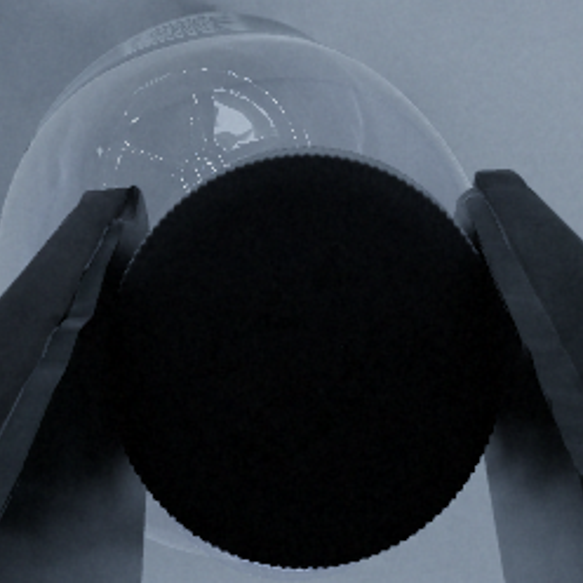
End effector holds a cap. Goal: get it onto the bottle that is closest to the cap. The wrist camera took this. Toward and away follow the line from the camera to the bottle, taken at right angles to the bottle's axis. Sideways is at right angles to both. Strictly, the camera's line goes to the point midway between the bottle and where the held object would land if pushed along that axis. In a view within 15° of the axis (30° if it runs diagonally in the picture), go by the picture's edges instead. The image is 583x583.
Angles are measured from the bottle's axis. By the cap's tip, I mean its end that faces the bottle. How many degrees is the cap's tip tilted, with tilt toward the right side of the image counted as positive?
5°
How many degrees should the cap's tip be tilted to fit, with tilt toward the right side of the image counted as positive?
-5°
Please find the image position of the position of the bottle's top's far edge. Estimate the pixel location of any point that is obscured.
(362, 561)
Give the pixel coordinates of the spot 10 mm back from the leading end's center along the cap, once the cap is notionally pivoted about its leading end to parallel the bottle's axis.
(324, 365)
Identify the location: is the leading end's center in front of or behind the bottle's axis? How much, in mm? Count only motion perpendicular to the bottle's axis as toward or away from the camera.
in front, 8.7 mm
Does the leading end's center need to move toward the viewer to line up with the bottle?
no
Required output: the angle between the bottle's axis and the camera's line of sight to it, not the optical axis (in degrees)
17 degrees
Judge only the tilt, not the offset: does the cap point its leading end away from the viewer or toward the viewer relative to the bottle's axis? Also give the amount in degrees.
away, 9 degrees
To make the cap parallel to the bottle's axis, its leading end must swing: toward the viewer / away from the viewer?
toward
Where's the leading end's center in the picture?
(308, 334)
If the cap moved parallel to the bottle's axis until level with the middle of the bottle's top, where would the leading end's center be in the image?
(298, 315)
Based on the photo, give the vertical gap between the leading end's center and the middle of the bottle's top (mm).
6.8 mm
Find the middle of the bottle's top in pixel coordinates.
(302, 426)
